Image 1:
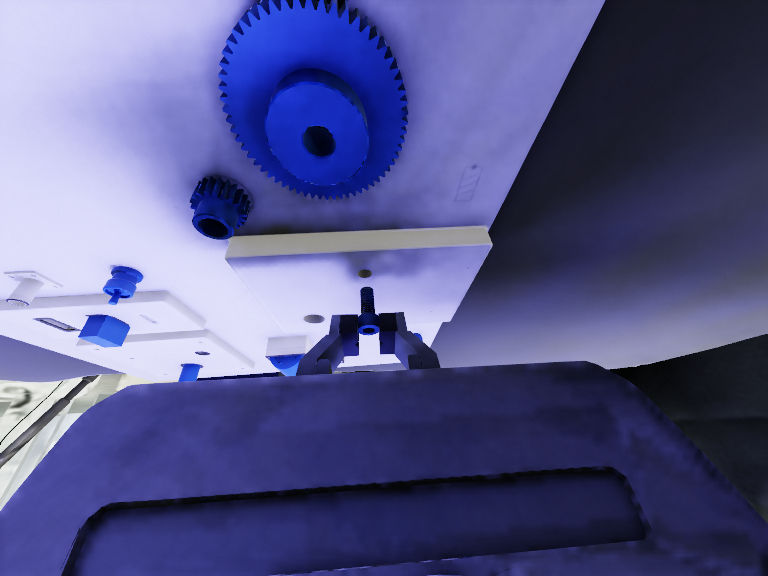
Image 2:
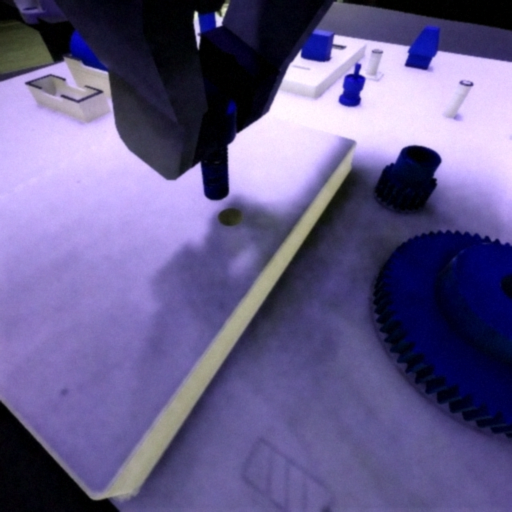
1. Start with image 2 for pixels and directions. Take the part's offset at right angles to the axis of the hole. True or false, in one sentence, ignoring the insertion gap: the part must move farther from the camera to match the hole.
False, it must not move farther from the camera.
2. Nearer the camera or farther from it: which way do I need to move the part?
Nearer the camera.
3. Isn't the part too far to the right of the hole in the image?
No
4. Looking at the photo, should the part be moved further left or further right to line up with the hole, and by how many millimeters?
Further right, 4 mm
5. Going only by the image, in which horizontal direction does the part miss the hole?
Leftward
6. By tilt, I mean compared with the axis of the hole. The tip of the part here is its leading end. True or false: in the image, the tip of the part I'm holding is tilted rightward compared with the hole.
False
